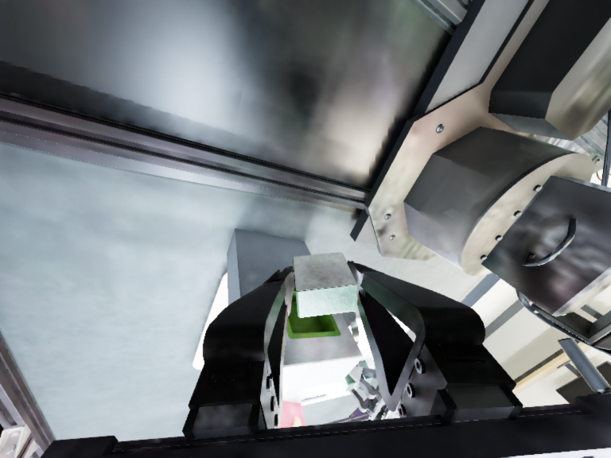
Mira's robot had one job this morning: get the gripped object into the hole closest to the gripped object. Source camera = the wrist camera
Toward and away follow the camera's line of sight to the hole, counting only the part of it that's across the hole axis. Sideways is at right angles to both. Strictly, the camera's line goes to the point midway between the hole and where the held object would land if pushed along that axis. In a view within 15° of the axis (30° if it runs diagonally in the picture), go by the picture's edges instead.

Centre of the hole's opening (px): (307, 310)
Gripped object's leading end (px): (322, 294)
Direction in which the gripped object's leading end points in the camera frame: [0.06, 0.91, 0.41]
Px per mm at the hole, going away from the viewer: 0.9
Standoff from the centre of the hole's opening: 29.5 mm
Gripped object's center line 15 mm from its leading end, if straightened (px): (332, 278)
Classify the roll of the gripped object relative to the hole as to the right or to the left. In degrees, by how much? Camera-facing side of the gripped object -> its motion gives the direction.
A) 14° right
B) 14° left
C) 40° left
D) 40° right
B
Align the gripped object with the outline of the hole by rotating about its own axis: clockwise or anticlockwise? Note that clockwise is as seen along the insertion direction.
Anticlockwise
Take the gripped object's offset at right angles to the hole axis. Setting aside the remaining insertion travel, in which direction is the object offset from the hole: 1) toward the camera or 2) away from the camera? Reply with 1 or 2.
1
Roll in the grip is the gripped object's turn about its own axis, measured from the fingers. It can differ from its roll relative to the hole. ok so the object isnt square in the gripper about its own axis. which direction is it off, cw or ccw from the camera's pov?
ccw
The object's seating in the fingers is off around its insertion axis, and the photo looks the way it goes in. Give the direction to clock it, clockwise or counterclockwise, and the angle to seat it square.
clockwise, 3°
